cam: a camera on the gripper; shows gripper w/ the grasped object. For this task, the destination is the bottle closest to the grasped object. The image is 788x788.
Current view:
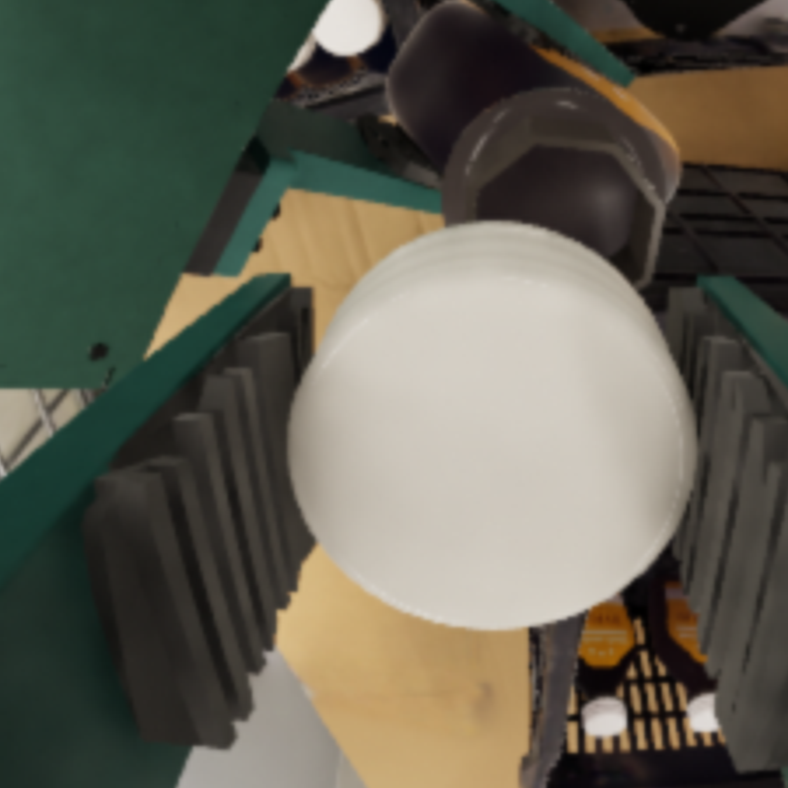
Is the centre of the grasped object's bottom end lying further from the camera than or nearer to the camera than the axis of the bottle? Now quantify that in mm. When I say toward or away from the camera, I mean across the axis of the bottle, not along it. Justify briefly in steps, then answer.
Leading end at [493, 389], bottle at [564, 234]
Gap along the axis ≈ 36.1 mm
Pushed straight on, it lands at [497, 265]
Its miss has a component of 25.2 px further from the camera
Scale that way ≈ 6.22 px/mm
Offset = 25.2 / 6.22 = 4.1 mm
=> Further, 4.1 mm
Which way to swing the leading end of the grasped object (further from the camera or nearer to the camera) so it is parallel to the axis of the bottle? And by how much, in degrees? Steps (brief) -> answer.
Leading end at [493, 389]
10 mm back along its center line: [492, 431]
If it were straight, that would be at [491, 442]
The difference has a component of 10.6 px nearer to the camera
At about 8.53 px/mm, that's 10.6 / 8.53 = 1.2 mm
Its tail end leans asin(1.2 / 10) = 7° that way, so its leading end points further from the camera
=> Nearer, 7 deg
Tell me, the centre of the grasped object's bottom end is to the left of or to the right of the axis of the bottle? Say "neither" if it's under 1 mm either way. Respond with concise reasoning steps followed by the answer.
Leading end at [493, 389], bottle at [564, 234]
Gap along the axis ≈ 36.1 mm
Pushed straight on, it lands at [497, 265]
Its miss has a component of 68.8 px to the left
Scale that way ≈ 6.68 px/mm
Offset = 68.8 / 6.68 = 10.3 mm
=> Left
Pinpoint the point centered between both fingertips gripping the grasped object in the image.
[492, 381]
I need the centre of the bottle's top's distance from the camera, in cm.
11.1 cm
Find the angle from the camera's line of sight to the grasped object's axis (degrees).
24 deg
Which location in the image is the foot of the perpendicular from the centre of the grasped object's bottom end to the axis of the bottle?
[587, 349]
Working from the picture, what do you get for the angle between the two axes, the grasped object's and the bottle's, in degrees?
7 deg
